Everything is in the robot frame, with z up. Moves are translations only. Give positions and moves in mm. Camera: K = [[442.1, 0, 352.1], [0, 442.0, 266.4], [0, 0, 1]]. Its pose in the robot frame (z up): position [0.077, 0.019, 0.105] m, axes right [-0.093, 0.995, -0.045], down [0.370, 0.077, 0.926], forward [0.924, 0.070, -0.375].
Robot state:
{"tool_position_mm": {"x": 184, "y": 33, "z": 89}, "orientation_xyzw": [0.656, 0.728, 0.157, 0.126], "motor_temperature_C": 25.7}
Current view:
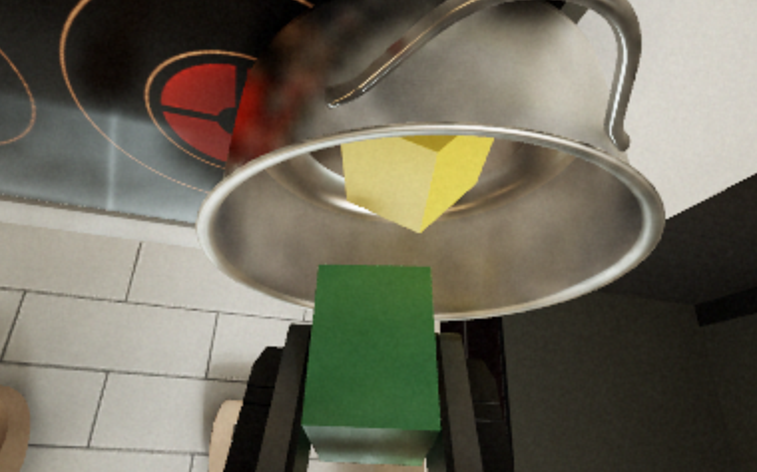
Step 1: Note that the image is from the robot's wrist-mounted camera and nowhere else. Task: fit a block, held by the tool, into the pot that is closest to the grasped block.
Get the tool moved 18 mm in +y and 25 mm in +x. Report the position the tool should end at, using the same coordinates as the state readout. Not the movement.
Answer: {"x": 209, "y": 51, "z": 89}
